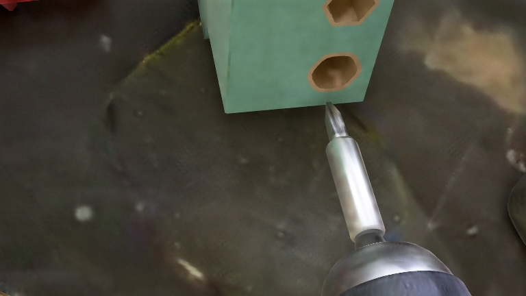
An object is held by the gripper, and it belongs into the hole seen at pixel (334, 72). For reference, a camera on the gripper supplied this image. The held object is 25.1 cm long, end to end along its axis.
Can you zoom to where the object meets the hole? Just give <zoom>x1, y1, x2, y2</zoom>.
<zoom>260, 40, 420, 200</zoom>
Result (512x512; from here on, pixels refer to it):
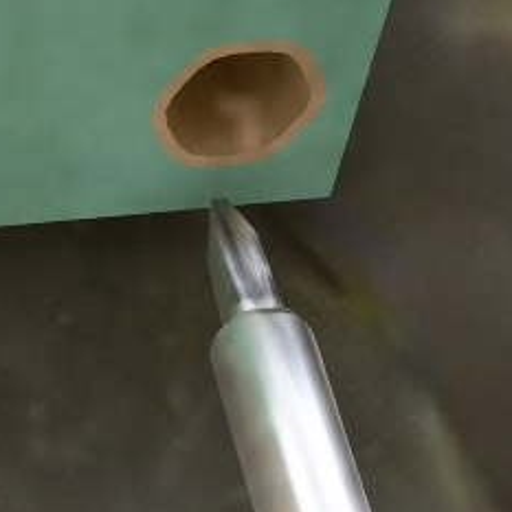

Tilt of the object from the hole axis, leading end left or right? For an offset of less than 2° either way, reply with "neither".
neither

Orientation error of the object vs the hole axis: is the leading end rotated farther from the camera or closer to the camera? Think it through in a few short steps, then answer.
If it were straight, the object would be seen about 51° from end-on
It's seen about 47° from end-on
Its rear end leans 51 - 47 = 4° closer to the camera, so its leading end points farther from the camera
=> farther

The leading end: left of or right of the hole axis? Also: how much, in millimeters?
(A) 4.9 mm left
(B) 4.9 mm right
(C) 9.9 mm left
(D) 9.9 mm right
A

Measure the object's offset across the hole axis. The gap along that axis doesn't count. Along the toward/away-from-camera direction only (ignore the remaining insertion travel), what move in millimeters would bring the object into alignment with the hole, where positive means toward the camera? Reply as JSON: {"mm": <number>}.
{"mm": 9.4}

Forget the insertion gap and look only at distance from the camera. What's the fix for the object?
Move it toward the camera.

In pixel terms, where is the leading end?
(216,200)

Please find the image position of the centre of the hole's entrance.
(238,105)

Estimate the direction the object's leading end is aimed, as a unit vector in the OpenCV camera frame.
[-0.16, -0.75, 0.64]

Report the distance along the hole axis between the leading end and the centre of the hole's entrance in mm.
2.3 mm

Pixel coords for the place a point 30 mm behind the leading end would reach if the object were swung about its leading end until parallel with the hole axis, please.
(302,450)

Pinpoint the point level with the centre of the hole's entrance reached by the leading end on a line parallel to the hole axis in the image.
(211,182)

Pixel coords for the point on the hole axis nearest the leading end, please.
(244,122)
